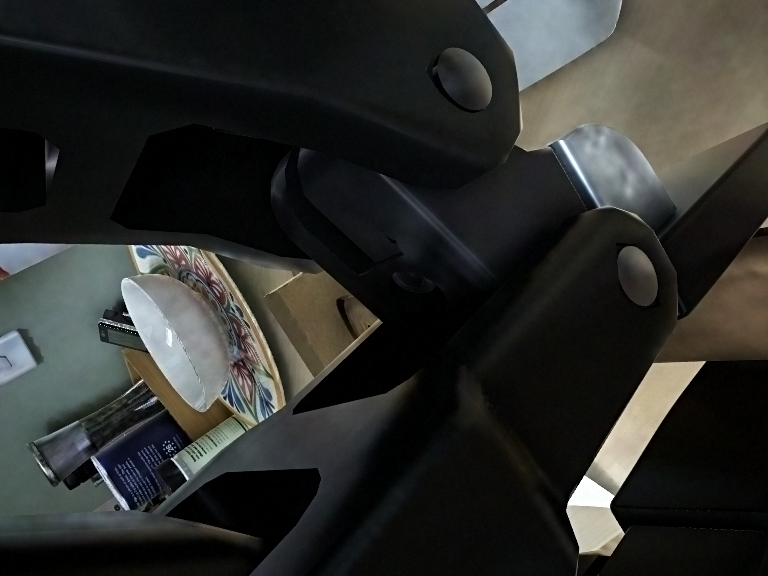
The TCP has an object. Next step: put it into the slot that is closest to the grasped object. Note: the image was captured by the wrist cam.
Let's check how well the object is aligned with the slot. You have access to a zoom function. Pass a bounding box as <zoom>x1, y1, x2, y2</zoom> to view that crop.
<zoom>310, 240, 480, 410</zoom>
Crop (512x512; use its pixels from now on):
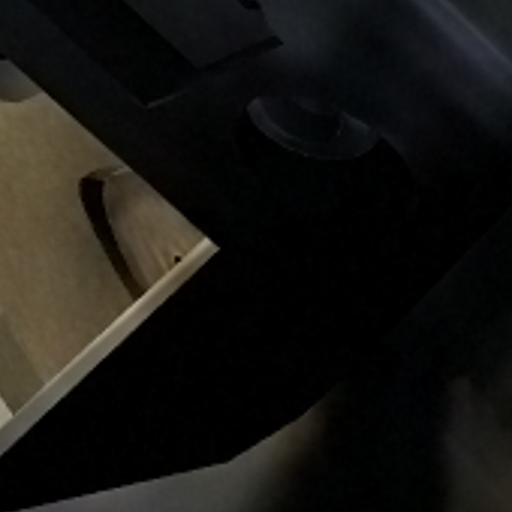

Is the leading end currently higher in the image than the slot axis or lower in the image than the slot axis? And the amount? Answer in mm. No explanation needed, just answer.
higher, 0.8 mm

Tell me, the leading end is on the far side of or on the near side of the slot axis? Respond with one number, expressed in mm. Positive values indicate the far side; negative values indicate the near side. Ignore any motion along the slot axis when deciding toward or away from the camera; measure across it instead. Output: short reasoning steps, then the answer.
Leading end at (166, 257), slot at (168, 263)
Gap along the axis ≈ 2.7 mm
Pushed straight in, it lands at (156, 260)
Its miss has a component of 9.9 px to the near side
Scale that way ≈ 6.63 px/mm
Offset = 9.9 / 6.63 = 1.5 mm
Answer: -1.5

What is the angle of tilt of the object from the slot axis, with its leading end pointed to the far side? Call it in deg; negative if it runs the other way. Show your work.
If it were straight, the object would be seen about 29° from end-on
It's seen about 16° from end-on
Its tail end leans 29 - 16 = 13° to the near side, so its leading end points to the far side
Answer: +13
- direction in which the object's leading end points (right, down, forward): [-0.31, 0.08, 0.95]
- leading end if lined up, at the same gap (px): (177, 261)
